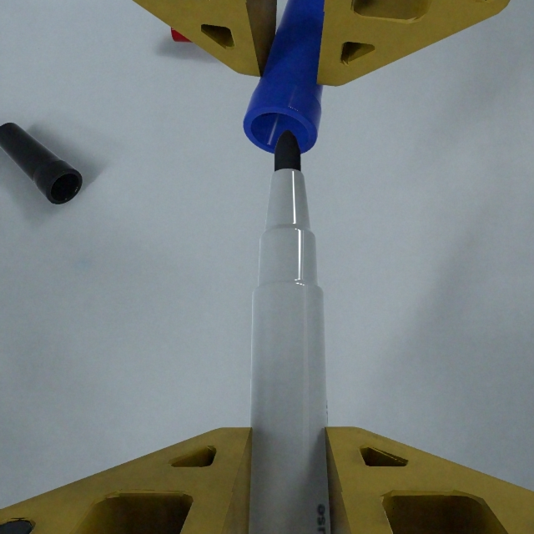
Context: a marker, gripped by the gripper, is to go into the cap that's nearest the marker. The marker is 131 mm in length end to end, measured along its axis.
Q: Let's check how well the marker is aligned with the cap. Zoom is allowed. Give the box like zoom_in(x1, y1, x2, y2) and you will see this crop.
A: zoom_in(120, 0, 420, 300)
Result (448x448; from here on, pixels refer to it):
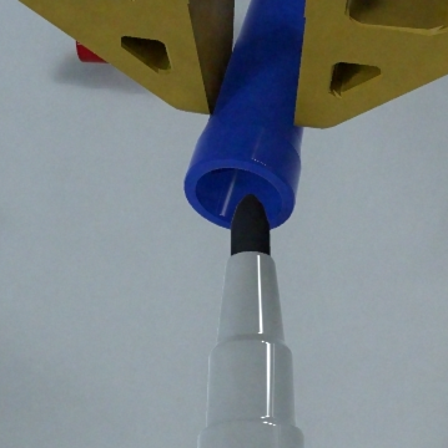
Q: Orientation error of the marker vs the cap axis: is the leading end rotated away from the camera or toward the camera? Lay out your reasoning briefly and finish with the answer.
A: If it were straight, the marker would be seen about 52° from end-on
It's seen about 59° from end-on
Its back end leans 59 - 52 = 7° away from the camera, so its leading end points toward the camera
=> Toward
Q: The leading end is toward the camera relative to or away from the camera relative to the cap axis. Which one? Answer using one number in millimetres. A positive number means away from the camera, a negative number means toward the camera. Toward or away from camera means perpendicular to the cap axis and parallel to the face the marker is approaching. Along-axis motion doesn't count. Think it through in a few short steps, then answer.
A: Leading end at (250, 195), cap at (238, 198)
Gap along the axis ≈ 2.7 mm
Pushed straight in, it lands at (254, 177)
Its miss has a component of 24.1 px toward the camera
Scale that way ≈ 5.26 px/mm
Offset = 24.1 / 5.26 = 4.6 mm
=> -4.6
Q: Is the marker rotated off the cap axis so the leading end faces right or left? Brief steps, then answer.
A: Leading end at (250, 195)
20 mm back along its center line: (250, 355)
If it were straight, that would be at (214, 341)
The difference has a component of 39.5 px right
At about 9.19 px/mm, that's 39.5 / 9.19 = 4.3 mm
Its back end leans asin(4.3 / 20) = 12° that way, so its leading end points left
=> Left
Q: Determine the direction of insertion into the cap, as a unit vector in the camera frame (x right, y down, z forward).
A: [0.21, -0.88, 0.43]
